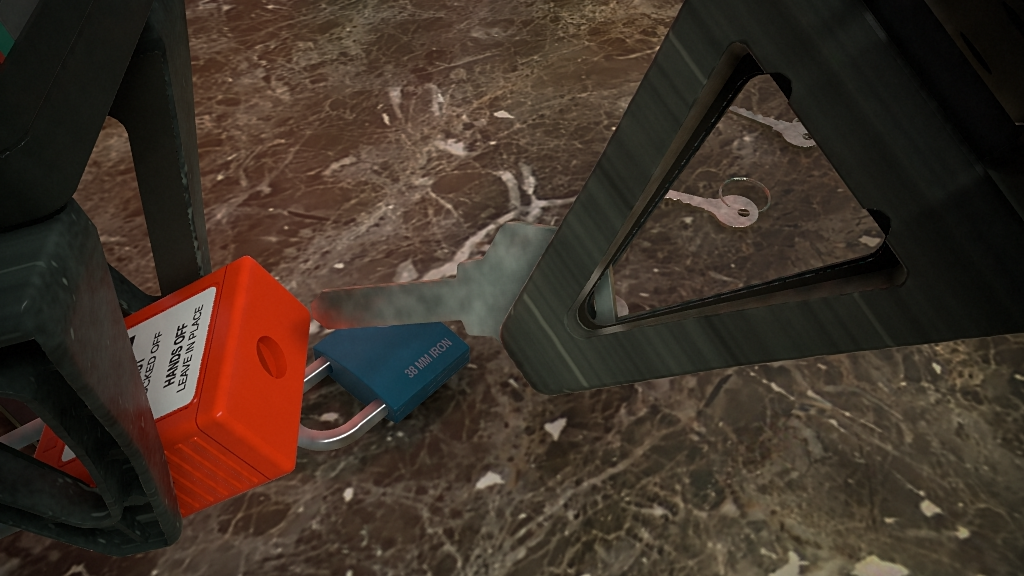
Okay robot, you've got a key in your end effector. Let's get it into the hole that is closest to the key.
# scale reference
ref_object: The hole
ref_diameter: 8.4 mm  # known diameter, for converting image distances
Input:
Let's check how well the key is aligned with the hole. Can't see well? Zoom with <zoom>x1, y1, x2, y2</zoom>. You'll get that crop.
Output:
<zoom>220, 120, 540, 440</zoom>
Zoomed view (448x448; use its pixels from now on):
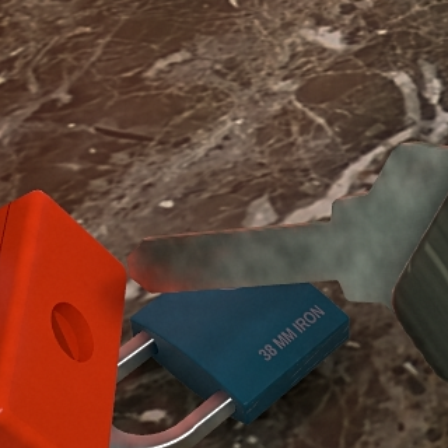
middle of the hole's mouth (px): (72, 331)
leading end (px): (131, 266)
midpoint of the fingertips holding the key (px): (431, 333)
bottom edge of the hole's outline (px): (87, 361)
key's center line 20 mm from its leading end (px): (271, 254)
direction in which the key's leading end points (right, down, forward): [-0.94, 0.08, 0.34]
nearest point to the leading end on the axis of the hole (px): (133, 302)
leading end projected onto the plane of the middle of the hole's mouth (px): (71, 295)
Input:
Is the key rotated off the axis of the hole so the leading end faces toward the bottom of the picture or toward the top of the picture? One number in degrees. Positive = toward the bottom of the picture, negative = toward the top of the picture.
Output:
-18.2
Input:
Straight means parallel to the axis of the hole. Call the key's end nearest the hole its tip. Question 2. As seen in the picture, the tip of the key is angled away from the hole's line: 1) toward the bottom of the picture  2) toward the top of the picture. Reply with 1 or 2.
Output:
2
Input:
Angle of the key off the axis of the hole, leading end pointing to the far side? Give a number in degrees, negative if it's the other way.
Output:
4.5
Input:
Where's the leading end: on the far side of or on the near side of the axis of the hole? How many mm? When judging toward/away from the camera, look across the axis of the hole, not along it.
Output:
3.6 mm to the far side
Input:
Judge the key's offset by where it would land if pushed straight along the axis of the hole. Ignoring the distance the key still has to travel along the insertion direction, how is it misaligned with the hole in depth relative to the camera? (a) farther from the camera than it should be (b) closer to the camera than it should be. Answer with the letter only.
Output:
a
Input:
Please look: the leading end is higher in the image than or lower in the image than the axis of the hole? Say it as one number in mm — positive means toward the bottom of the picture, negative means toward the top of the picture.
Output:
-4.3
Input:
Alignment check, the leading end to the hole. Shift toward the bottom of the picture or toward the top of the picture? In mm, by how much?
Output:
4.3 mm down
